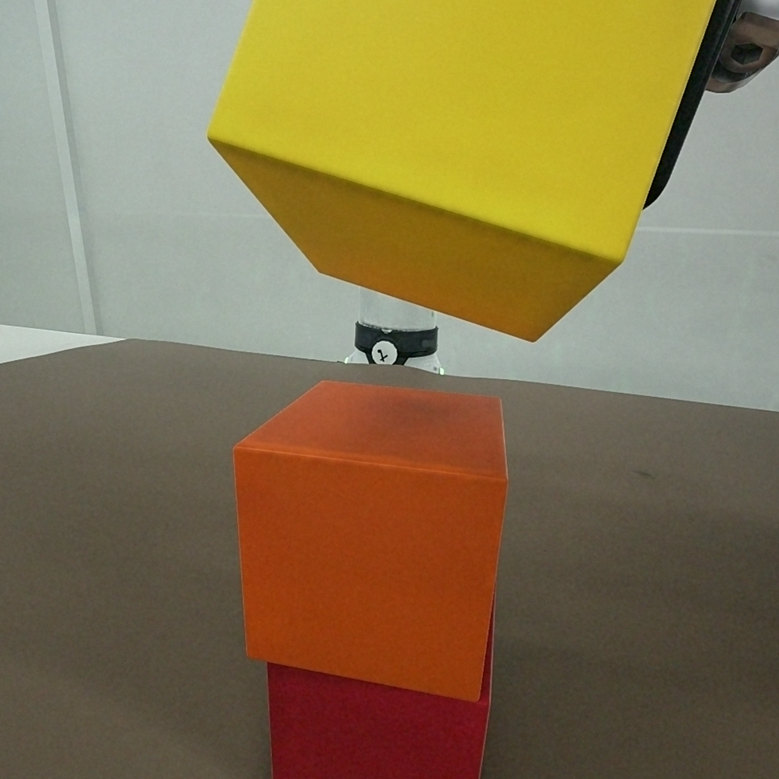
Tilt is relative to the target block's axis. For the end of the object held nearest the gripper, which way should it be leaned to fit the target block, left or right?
left
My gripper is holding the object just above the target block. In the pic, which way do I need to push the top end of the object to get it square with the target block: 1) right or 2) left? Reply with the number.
2
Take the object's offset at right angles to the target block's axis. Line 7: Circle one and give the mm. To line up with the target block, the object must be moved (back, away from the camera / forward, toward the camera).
Back, away from the camera, 20 mm
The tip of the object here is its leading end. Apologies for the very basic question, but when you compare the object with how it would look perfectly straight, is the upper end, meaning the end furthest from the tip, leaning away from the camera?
Yes
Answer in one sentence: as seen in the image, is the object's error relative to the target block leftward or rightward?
Its error is rightward.
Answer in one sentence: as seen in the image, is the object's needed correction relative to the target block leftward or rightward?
Its needed correction is leftward.
